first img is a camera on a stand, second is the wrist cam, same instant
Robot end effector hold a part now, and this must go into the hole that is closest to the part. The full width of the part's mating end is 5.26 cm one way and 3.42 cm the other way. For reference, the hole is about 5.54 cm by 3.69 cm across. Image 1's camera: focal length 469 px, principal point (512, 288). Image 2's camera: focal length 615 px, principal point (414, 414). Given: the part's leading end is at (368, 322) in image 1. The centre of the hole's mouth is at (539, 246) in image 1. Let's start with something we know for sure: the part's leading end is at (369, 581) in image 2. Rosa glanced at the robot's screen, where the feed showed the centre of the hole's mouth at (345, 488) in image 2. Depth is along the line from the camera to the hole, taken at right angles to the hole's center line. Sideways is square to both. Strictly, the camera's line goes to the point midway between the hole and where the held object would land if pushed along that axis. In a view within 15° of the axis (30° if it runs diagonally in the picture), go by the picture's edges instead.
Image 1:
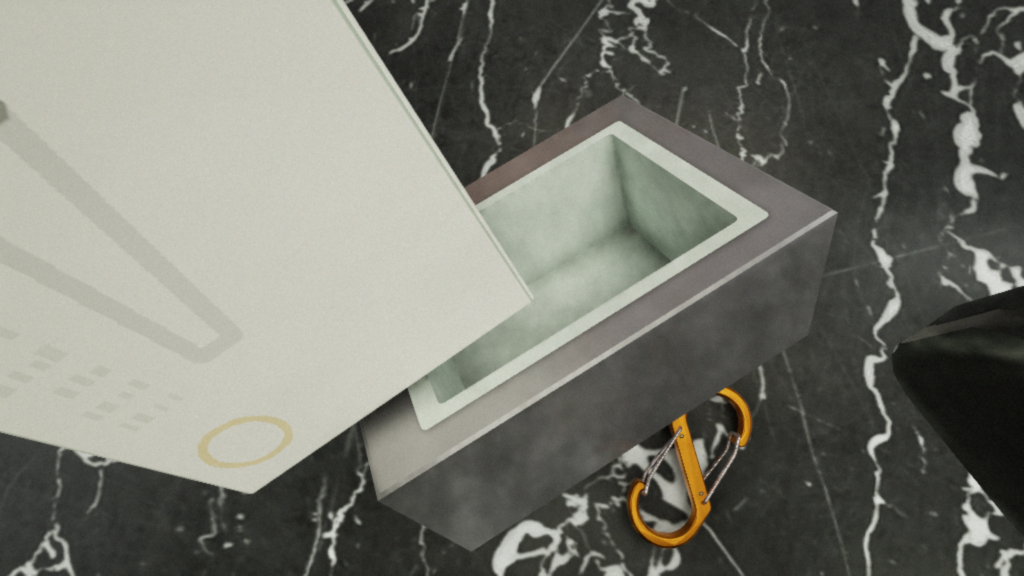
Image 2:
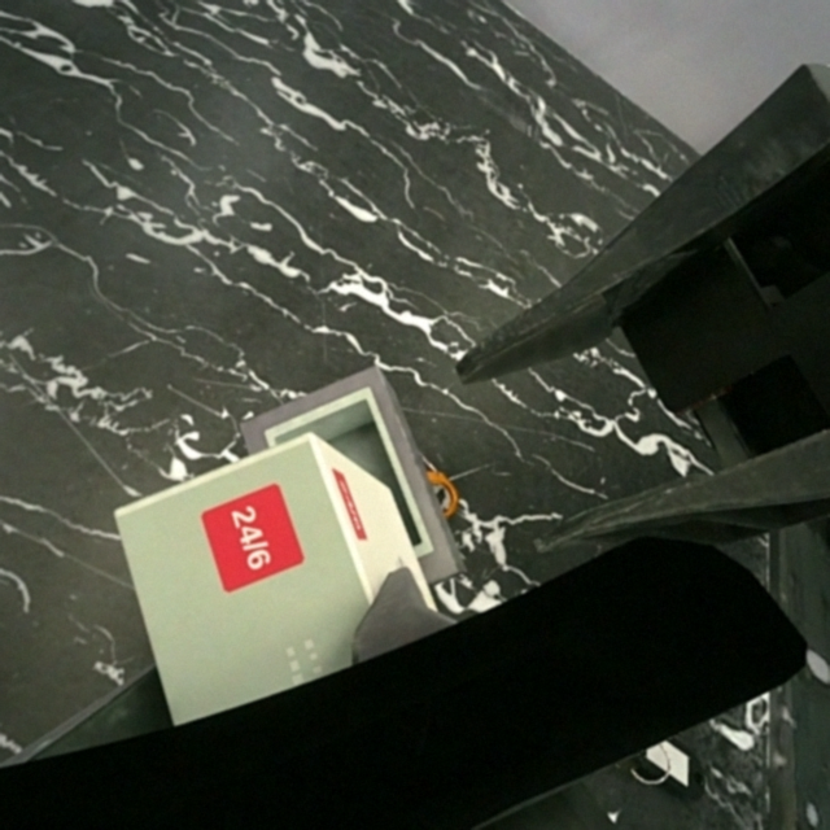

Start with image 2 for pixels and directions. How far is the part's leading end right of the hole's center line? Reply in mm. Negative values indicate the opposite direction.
10.3

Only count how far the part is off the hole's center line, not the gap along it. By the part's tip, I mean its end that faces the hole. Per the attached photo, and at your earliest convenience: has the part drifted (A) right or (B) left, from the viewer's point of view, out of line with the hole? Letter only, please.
A

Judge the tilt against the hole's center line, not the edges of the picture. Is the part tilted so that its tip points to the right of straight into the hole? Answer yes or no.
no

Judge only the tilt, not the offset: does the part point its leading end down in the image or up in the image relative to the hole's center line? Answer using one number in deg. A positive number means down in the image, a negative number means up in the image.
-3

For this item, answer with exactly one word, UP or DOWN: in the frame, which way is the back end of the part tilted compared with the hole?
DOWN

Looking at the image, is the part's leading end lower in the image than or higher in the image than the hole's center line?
Lower

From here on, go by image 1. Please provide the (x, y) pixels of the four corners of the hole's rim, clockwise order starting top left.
(384, 267), (610, 133), (740, 219), (439, 405)

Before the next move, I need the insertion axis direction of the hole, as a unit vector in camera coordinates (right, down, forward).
[0.32, 0.61, 0.72]

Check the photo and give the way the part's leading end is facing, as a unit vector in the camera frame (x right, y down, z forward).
[0.37, 0.53, 0.76]

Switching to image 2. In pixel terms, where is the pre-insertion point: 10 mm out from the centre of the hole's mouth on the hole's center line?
(337, 483)

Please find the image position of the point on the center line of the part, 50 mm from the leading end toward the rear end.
(341, 595)

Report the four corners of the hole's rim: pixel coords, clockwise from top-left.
(273, 437), (366, 397), (422, 542), (322, 584)

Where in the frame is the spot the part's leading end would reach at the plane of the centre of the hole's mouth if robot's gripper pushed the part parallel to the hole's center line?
(372, 581)

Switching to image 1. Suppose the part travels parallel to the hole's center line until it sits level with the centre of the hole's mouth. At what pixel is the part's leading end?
(380, 334)

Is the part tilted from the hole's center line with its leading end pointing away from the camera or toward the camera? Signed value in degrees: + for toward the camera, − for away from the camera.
-3

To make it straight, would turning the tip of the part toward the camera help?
Yes
